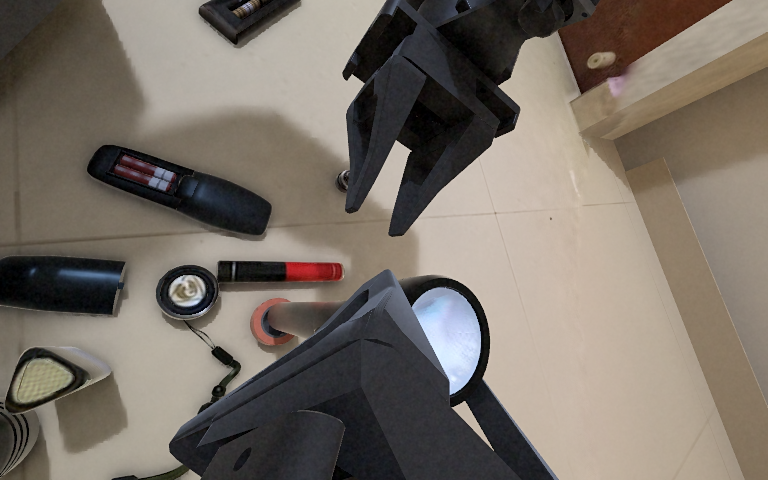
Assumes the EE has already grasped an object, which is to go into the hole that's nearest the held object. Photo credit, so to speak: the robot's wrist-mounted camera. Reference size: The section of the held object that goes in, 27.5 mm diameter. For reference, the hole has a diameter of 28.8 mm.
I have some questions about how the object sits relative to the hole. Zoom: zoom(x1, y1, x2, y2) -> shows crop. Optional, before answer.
zoom(230, 260, 330, 360)
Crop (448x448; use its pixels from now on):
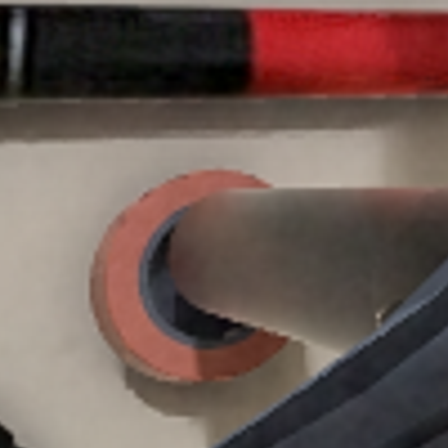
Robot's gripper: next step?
Swing the object's rear end 6° up in the image, pivoting on its leading end. Move the object 0.0021 m left and 0.0047 m down in the image. Then push it straight in.
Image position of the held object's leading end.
x=231, y=250
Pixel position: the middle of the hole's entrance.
x=214, y=273
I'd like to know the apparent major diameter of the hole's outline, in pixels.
135 px
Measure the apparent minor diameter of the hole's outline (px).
126 px
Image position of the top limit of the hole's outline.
x=221, y=208
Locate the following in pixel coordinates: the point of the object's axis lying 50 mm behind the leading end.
x=291, y=259
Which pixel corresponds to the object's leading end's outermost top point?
x=239, y=188
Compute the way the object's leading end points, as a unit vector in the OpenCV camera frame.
[-0.51, 0.17, 0.85]
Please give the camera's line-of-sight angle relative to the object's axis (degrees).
13°
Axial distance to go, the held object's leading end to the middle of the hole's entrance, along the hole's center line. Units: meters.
Can't tell exactly when looking along the axis: roughly 0.0000 to 0.0110 m. A side view would settle it.
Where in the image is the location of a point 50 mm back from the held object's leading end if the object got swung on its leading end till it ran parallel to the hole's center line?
x=299, y=230
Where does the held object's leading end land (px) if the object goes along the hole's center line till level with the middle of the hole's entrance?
x=225, y=252
